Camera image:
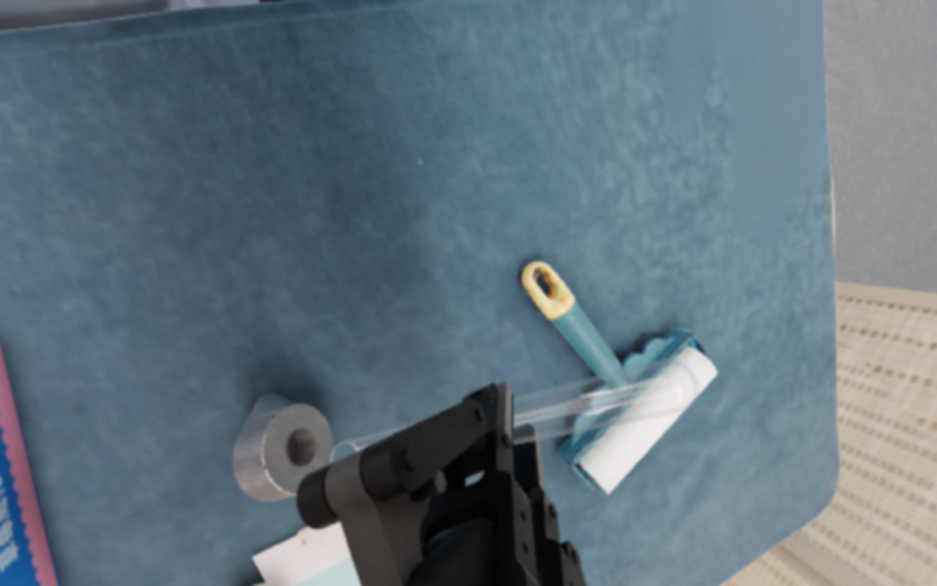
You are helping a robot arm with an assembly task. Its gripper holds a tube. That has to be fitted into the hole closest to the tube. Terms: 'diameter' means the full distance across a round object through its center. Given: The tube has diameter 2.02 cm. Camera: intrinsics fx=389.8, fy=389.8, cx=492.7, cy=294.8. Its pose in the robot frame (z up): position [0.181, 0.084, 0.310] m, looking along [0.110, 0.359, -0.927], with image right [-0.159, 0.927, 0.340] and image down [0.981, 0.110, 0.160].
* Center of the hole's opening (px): (301, 446)
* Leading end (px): (344, 459)
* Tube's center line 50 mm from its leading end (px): (405, 445)
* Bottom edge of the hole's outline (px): (303, 466)
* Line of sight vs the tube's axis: 38°
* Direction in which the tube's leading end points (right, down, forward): [-0.82, 0.34, 0.46]
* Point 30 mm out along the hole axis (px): (338, 436)
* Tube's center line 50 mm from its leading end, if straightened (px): (415, 441)
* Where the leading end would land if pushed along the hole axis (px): (303, 469)
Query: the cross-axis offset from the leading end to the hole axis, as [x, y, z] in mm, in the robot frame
[-11.4, -2.7, -7.0]
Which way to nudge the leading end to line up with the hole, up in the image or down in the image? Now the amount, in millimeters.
Up, 13.6 mm
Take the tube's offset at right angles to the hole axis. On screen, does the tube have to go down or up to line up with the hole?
Up
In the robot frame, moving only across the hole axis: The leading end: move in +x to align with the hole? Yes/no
No
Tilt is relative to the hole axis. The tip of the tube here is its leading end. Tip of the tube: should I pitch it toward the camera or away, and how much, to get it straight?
Toward, 10°
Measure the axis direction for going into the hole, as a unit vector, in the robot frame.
[0.49, -0.69, -0.53]
